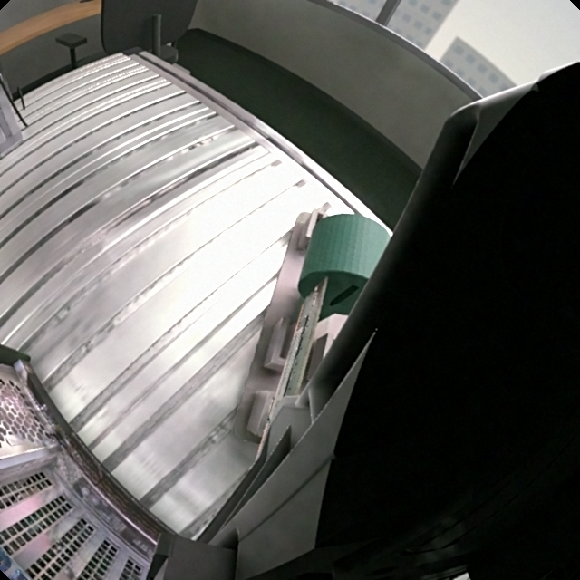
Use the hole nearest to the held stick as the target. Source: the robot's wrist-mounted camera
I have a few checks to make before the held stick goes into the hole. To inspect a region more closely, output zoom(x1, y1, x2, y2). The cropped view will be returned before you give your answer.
zoom(230, 170, 460, 400)
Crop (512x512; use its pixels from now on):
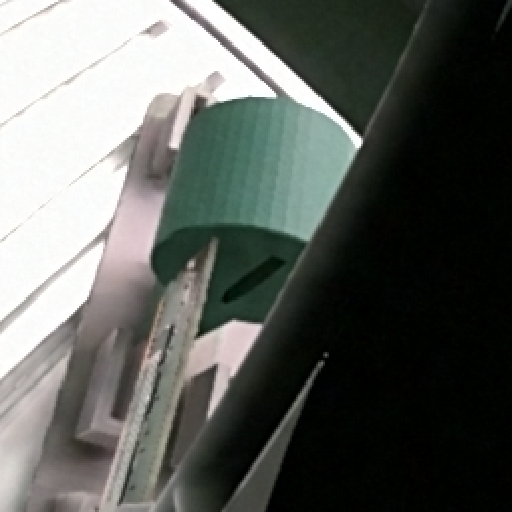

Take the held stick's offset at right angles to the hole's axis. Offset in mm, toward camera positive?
6.2 mm

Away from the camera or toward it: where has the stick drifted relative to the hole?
Toward it

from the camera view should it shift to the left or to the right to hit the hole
to the right

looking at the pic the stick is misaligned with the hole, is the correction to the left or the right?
to the right

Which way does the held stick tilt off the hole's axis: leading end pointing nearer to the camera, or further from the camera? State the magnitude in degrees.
5.5° further
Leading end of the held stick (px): [188, 266]
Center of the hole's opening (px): [249, 282]
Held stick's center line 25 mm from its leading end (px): [164, 355]
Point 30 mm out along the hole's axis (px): [227, 392]
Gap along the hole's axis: 2.4 mm
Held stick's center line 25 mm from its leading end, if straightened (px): [166, 360]
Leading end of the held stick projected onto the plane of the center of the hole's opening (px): [190, 258]
